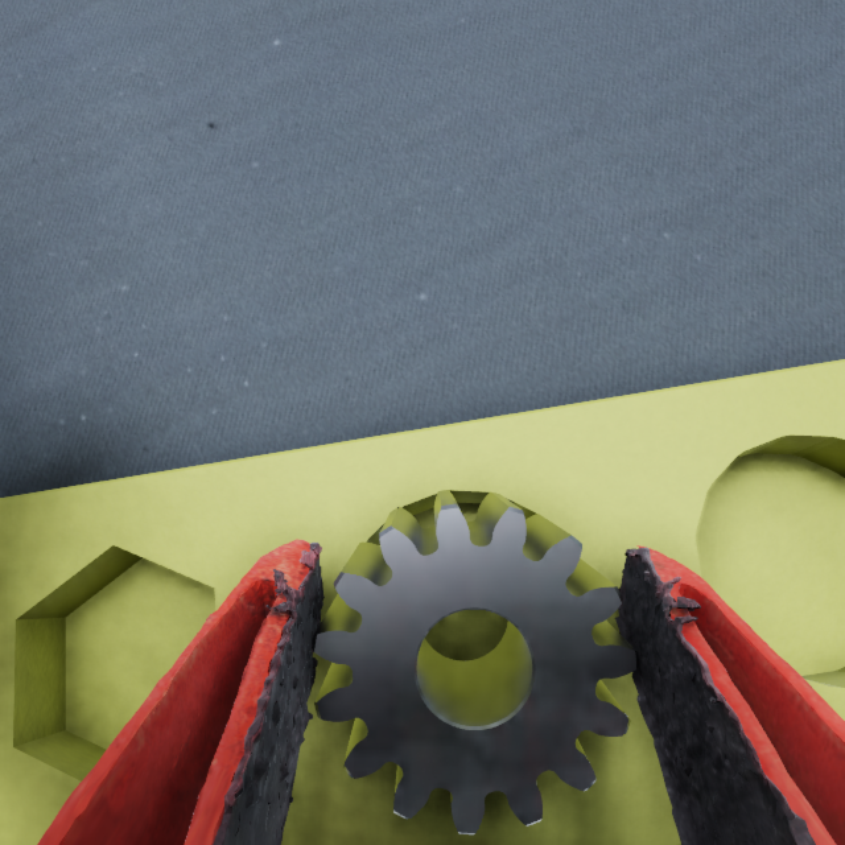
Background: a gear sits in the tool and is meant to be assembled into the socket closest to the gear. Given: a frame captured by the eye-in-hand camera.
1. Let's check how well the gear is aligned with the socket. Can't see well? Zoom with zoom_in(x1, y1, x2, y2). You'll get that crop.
zoom_in(160, 340, 650, 830)
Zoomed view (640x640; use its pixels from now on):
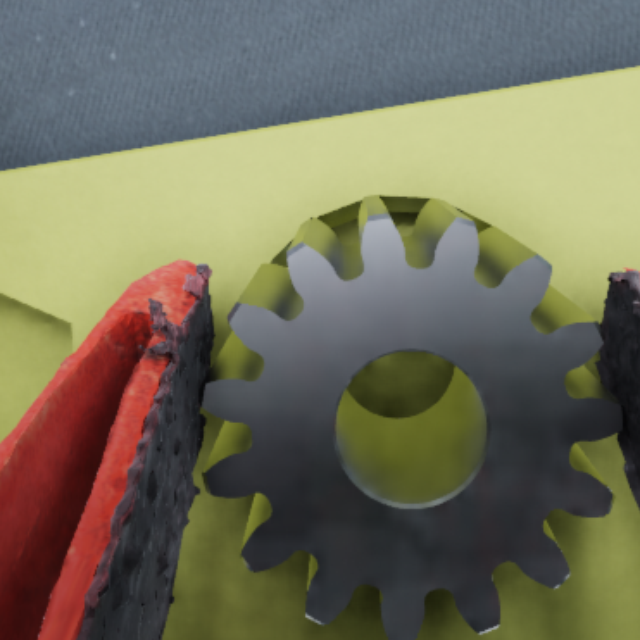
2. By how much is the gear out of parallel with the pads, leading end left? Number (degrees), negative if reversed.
0
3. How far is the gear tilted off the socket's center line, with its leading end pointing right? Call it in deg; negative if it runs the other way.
-3
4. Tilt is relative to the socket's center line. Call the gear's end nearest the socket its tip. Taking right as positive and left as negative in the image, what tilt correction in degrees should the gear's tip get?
3°
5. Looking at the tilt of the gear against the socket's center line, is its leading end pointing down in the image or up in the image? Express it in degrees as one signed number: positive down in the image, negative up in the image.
-14
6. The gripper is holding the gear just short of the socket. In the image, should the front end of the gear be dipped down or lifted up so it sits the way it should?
down
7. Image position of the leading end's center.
[396, 358]
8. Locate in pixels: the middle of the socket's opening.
[399, 353]
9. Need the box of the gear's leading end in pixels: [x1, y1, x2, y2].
[233, 195, 559, 525]
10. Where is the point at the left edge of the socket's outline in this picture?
[240, 353]
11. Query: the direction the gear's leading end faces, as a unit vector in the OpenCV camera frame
[0.01, 0.03, 1.00]
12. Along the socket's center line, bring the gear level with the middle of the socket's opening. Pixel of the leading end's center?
[396, 357]
